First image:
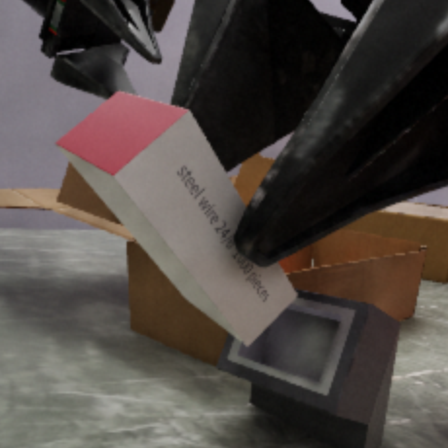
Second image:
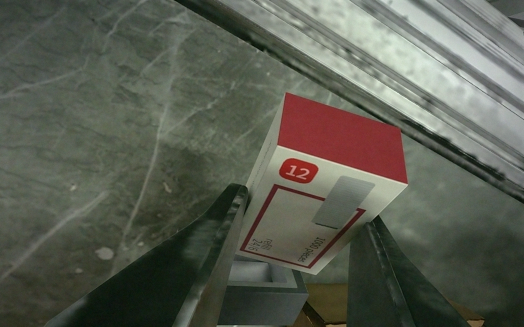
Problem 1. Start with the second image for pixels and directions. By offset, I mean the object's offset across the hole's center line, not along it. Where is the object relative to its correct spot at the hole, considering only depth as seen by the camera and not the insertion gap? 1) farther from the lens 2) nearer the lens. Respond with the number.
2

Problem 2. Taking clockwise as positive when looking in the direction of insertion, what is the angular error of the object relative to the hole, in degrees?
14°

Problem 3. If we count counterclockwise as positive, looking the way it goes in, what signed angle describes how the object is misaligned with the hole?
-14°

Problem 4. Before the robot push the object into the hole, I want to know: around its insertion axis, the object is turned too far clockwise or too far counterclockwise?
Too far clockwise

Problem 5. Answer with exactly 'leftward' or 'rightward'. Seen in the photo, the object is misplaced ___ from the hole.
rightward

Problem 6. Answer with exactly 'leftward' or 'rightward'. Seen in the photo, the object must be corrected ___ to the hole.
leftward

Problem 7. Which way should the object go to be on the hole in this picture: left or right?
left

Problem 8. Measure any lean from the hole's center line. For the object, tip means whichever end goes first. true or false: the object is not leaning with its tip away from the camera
false

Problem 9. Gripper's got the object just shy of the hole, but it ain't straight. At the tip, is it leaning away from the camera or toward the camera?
Away
